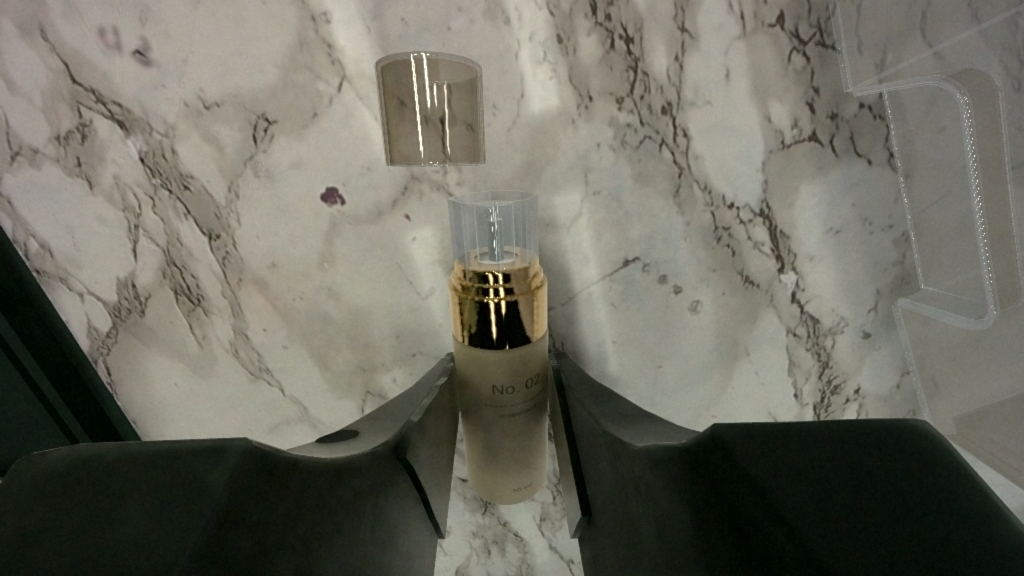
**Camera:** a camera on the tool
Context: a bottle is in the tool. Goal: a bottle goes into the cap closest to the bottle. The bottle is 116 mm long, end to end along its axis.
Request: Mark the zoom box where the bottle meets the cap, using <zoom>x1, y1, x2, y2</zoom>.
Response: <zoom>310, 120, 670, 480</zoom>
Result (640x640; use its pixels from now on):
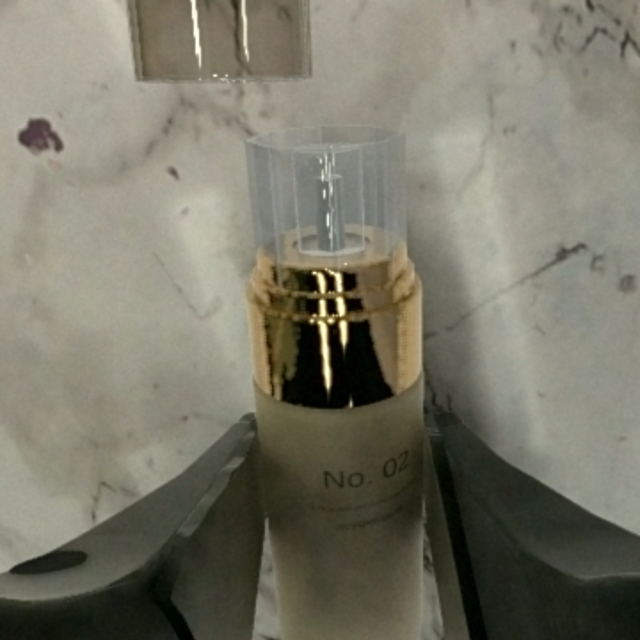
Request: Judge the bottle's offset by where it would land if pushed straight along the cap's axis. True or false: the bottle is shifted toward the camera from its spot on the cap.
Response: True
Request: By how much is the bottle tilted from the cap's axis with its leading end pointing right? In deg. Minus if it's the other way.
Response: -1.6
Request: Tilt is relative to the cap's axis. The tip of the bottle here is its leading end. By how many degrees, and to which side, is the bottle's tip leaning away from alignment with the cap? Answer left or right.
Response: 1.6 degrees, left
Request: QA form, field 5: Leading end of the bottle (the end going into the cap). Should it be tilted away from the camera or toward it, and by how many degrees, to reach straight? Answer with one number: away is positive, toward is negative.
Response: 4.9°
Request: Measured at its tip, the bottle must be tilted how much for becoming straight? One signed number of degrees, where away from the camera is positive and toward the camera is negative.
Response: +4.9°
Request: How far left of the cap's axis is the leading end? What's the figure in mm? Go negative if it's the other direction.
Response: -17
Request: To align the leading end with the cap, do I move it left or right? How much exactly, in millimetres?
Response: 17 mm left
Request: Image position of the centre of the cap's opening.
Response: (226, 81)
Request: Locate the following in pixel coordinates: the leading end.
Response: (325, 135)
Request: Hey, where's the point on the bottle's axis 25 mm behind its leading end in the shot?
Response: (332, 270)
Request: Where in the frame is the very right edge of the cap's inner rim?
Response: (307, 80)
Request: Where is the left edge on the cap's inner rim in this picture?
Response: (142, 82)
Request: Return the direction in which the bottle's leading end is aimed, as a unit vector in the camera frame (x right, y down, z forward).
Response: [-0.03, -0.92, -0.38]
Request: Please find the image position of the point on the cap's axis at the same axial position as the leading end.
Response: (229, 132)
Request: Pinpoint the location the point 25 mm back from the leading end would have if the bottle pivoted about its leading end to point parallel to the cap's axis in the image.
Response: (329, 274)
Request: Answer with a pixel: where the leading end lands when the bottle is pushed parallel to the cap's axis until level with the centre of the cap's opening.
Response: (323, 77)
